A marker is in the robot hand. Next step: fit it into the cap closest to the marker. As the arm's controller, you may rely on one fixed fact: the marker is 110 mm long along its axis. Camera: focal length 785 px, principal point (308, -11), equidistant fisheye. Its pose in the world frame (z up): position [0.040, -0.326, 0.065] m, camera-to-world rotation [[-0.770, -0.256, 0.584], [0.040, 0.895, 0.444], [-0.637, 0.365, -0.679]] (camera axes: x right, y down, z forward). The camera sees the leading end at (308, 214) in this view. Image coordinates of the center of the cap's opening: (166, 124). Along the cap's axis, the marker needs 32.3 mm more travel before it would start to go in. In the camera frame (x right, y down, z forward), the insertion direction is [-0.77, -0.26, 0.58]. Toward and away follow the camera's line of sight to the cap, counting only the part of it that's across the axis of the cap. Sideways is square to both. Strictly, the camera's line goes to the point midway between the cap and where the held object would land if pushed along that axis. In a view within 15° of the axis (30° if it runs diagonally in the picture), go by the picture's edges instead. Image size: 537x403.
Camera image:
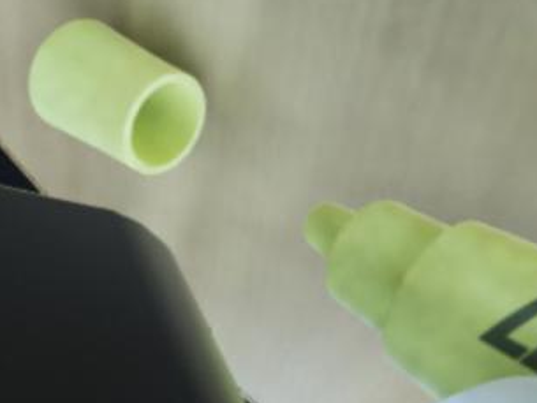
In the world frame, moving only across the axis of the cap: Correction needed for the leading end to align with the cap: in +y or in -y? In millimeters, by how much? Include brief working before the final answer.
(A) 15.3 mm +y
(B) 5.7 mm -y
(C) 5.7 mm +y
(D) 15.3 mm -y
Move down in the image ≈ -1.5 mm, along [0.00, 0.64, 0.77]
Move away from the camera ≈ 8.7 mm, along [0.00, 0.77, -0.64]
y: -1.5 × 0.64 + 8.7 × 0.77 = 5.7 mm
Answer: C

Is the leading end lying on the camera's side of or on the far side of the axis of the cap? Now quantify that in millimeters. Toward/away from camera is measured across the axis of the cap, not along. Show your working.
Leading end at (308, 214), cap at (166, 124)
Gap along the axis ≈ 32.3 mm
Pushed straight in, it lands at (124, 113)
Its miss has a component of 42.1 px towards the camera
Scale that way ≈ 4.85 px/mm
Offset = 42.1 / 4.85 = 8.7 mm
Answer: 8.7 mm to the camera's side

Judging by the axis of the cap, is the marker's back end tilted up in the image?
no

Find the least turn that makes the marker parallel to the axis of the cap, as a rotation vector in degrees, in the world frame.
[0, -9, -5]

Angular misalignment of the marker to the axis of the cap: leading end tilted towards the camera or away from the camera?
away

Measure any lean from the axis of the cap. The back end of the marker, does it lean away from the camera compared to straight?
No

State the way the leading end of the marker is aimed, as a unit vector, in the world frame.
[0.99, 0.08, -0.15]

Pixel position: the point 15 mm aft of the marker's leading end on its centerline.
(408, 276)

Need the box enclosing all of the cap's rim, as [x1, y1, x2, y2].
[131, 82, 199, 165]

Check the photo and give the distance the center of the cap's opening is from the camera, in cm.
11.4 cm

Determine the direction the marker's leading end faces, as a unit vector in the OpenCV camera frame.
[-0.66, -0.23, 0.71]

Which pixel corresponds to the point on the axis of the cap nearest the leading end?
(345, 219)
